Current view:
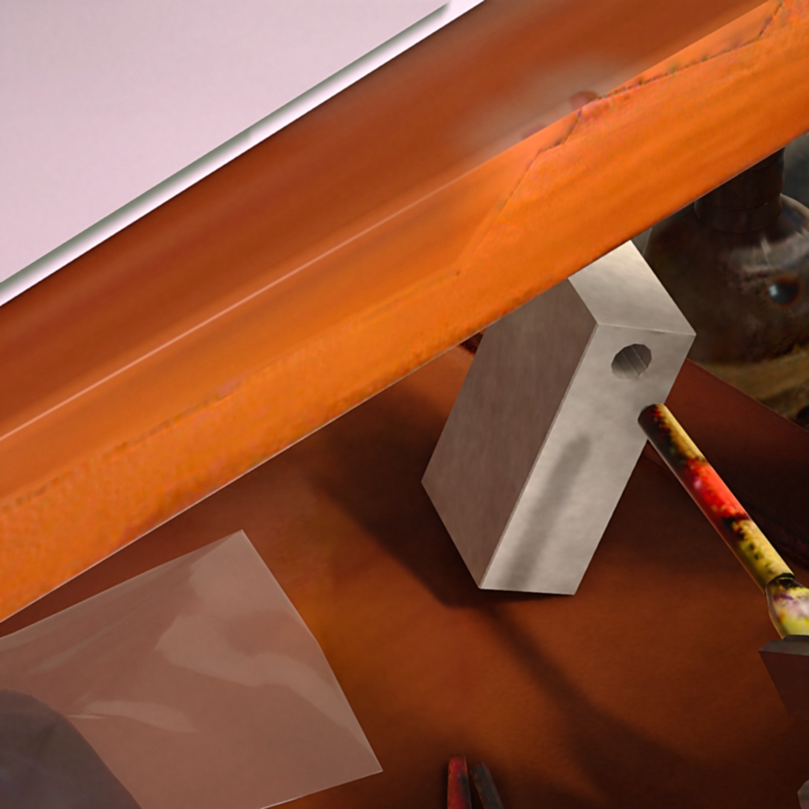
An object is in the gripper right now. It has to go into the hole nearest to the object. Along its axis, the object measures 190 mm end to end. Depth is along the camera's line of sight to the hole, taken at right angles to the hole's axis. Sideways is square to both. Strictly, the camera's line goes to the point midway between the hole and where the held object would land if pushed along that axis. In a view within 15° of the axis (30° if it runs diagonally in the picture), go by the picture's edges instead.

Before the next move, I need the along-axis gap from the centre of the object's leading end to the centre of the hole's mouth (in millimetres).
13.8

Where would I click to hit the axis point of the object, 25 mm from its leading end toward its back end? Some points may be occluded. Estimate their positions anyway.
x=706, y=488

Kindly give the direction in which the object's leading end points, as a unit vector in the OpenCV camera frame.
[-0.43, -0.64, 0.64]

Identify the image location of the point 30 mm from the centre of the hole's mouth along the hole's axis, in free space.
x=686, y=444

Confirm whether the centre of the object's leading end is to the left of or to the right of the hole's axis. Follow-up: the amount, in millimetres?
2.9 mm left

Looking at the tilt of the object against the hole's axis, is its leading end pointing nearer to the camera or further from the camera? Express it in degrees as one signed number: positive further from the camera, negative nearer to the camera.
-8.0

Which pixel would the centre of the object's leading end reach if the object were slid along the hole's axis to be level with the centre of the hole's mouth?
x=623, y=374

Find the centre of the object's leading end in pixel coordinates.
x=648, y=411

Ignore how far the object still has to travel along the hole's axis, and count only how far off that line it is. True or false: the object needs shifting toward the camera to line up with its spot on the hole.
True

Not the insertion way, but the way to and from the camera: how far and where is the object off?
1.9 mm too far from the camera

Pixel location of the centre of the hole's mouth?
x=631, y=361

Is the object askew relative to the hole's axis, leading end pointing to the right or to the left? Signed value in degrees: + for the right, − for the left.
-3.0

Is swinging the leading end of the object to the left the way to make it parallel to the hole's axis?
no

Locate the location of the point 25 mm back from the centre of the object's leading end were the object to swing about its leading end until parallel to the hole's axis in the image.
x=695, y=483
